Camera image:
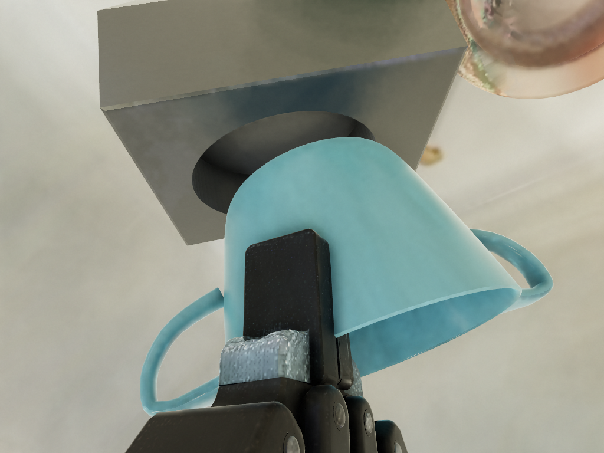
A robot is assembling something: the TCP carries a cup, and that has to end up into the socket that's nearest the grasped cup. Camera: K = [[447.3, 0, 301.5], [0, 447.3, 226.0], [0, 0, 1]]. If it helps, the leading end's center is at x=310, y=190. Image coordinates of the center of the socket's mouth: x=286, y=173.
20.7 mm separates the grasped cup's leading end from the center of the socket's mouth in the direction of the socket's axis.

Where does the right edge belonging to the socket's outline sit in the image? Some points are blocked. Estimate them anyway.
x=377, y=151

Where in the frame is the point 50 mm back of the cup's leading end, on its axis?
x=358, y=310

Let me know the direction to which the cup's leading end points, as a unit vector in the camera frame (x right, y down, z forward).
[-0.32, -0.85, 0.43]

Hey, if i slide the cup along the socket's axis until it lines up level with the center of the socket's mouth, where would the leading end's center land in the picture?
x=299, y=147

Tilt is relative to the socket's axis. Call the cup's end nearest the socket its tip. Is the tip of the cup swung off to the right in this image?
No.

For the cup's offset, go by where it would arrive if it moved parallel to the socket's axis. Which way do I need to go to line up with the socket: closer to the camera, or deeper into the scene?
Deeper into the scene.

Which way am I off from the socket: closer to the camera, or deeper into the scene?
Closer to the camera.
